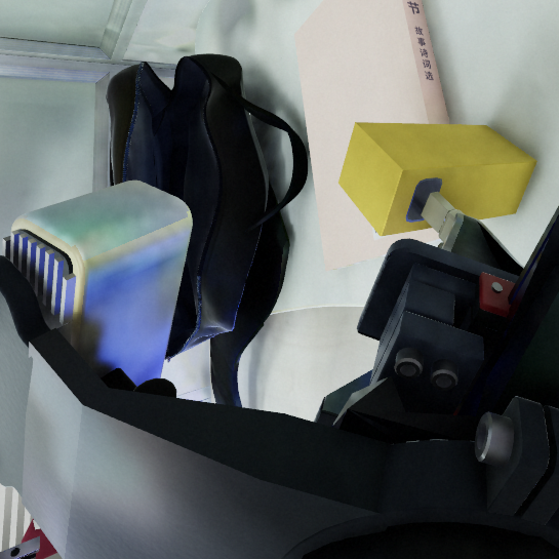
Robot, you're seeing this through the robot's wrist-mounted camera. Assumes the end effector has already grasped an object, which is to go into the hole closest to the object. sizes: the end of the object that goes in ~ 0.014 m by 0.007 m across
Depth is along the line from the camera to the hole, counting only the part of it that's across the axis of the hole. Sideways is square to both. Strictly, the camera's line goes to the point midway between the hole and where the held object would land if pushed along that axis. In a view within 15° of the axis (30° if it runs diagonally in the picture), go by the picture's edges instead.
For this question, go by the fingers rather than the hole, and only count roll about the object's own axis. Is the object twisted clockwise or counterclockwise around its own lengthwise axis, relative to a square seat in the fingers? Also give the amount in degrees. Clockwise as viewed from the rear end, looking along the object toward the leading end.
counterclockwise, 0.6 degrees
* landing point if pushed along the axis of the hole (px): (425, 199)
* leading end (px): (428, 203)

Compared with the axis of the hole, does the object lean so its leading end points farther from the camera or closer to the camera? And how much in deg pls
closer, 8.8 degrees

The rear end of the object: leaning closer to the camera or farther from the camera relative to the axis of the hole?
farther
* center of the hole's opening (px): (424, 200)
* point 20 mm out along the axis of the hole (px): (451, 228)
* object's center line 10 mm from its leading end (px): (443, 218)
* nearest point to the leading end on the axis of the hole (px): (427, 203)
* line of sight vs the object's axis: 60.4 degrees
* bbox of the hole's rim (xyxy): [405, 179, 442, 221]
